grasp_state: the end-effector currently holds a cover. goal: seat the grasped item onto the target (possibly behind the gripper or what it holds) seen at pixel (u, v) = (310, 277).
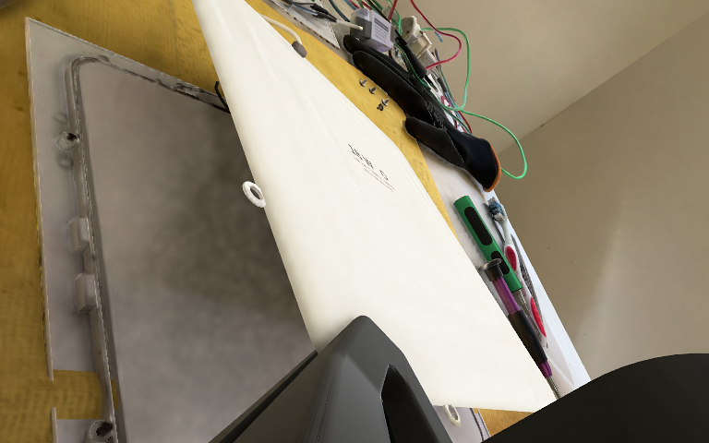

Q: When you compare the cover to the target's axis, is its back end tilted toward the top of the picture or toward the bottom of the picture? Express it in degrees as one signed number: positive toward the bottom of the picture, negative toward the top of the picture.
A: -1
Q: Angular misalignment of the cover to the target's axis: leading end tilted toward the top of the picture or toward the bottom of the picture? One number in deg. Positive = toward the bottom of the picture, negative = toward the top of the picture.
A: 1
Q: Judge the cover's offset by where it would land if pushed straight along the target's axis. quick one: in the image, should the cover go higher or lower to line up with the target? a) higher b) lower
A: b
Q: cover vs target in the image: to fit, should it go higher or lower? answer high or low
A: low
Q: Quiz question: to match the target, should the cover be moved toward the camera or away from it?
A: Toward it
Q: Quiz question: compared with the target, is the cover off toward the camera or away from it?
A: Away from it
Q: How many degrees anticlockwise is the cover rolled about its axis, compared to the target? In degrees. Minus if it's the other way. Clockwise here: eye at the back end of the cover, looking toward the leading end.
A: -7
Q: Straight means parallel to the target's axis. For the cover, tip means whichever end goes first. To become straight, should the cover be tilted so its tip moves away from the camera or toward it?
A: It should be tilted so its tip moves away from the camera.
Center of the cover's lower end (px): (382, 197)
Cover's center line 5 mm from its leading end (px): (391, 190)
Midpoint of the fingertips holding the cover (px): (367, 345)
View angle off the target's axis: 54°
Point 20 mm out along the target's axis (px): (341, 255)
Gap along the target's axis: 45.8 mm
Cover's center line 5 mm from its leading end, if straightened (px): (390, 191)
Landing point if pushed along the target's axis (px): (313, 248)
